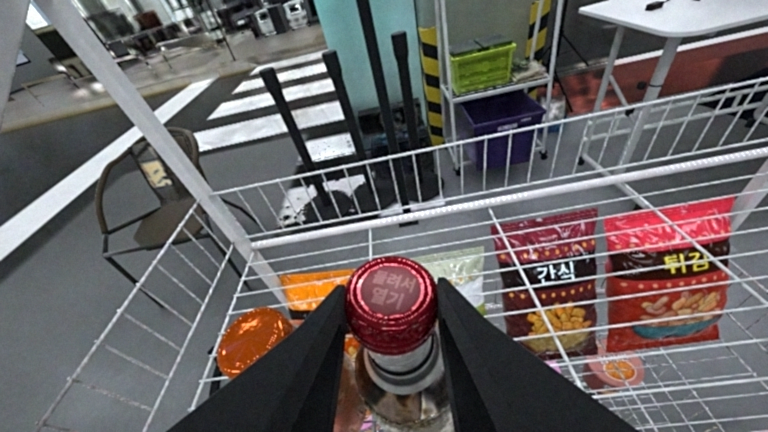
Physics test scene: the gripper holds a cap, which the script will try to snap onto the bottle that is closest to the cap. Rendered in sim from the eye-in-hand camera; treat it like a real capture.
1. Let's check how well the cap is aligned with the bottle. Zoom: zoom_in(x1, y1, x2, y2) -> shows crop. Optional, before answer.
zoom_in(320, 250, 490, 420)
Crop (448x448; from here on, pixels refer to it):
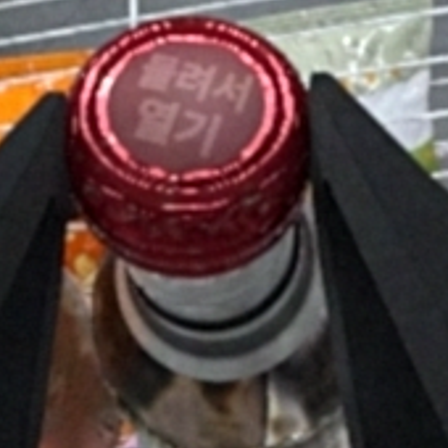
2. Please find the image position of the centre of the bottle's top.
[196, 197]
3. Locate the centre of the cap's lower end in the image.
[189, 163]
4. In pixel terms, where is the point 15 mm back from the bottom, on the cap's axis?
[185, 105]
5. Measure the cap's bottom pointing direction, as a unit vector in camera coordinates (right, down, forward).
[0.05, 0.78, 0.62]
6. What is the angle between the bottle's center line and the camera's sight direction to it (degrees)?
28 degrees
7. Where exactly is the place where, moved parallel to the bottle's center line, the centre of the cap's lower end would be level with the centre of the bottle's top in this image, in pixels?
[211, 223]
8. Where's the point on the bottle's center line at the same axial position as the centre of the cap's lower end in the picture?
[173, 136]
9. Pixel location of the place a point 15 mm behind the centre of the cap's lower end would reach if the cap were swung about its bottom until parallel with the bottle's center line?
[170, 112]
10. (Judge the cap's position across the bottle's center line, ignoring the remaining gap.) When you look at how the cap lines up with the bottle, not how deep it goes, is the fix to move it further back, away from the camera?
Yes
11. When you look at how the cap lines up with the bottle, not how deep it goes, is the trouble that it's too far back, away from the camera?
No
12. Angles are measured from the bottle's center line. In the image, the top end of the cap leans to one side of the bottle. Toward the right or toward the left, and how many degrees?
Toward the right, 9°
